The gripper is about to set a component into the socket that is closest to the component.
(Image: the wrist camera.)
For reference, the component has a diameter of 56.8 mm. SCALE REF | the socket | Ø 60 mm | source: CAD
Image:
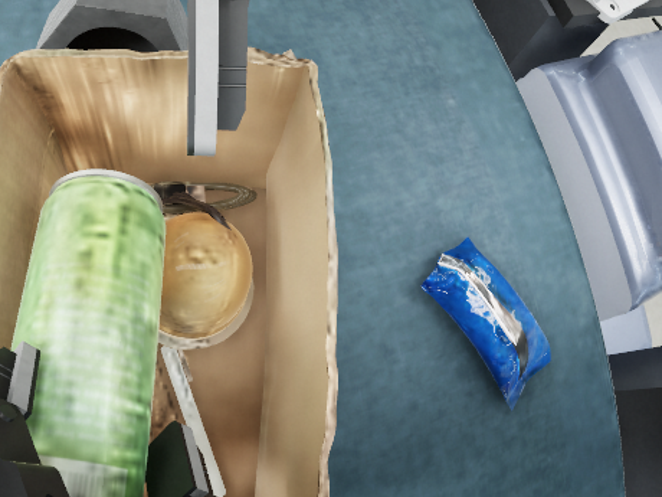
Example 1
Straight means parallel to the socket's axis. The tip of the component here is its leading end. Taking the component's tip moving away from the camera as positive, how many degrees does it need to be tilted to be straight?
2.5°
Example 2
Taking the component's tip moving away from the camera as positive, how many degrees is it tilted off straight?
-2.5°
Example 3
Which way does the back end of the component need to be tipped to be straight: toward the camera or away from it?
The back end needs to be tipped toward the camera.
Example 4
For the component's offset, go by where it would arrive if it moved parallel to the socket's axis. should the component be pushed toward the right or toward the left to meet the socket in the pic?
toward the left
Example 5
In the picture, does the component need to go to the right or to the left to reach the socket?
It needs to go to the left.
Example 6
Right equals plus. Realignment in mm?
-8.5 mm
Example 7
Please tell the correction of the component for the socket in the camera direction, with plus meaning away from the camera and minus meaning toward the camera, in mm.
-4.3 mm
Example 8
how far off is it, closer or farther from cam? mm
farther, 4.3 mm
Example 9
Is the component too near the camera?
No
